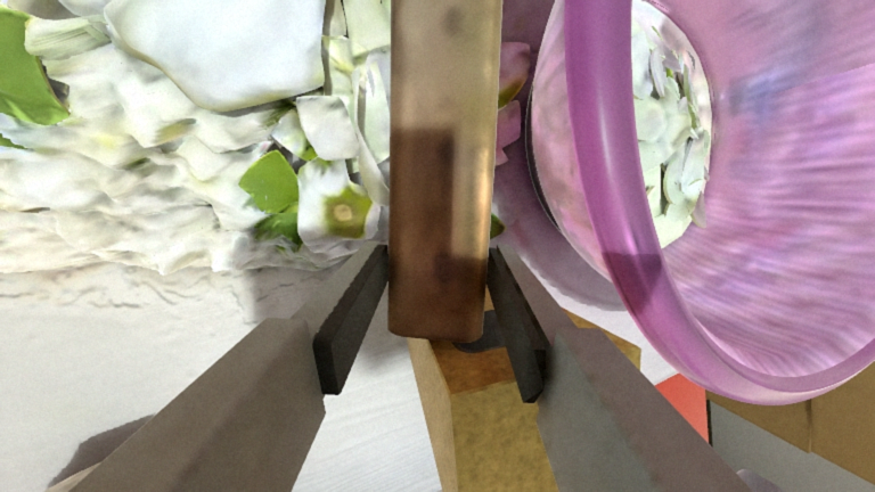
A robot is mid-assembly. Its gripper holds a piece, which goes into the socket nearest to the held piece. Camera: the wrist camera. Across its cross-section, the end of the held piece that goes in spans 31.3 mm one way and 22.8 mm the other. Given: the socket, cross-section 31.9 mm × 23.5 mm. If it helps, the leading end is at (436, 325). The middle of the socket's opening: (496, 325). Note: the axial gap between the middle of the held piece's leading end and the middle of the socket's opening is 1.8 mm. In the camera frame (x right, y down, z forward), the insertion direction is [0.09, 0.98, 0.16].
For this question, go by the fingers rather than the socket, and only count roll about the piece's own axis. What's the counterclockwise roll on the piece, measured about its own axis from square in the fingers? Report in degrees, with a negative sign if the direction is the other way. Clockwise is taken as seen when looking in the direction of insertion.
-7
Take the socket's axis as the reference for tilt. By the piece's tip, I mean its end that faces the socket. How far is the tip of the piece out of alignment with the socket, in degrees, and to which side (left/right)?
7 degrees, left
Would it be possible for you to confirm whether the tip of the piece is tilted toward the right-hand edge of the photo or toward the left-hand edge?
It is tilted toward the left-hand edge.
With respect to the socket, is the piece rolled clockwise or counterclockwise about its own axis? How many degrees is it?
clockwise, 22°
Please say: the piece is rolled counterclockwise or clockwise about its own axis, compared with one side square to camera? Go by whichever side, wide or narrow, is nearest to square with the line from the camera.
clockwise
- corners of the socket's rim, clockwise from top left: (443, 320), (518, 305), (558, 332), (464, 353)
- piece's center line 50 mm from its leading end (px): (441, 178)
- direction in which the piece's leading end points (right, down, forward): [-0.03, 0.99, 0.16]
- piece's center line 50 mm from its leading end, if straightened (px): (422, 179)
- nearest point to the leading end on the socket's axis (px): (495, 321)
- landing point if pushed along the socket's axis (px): (436, 330)
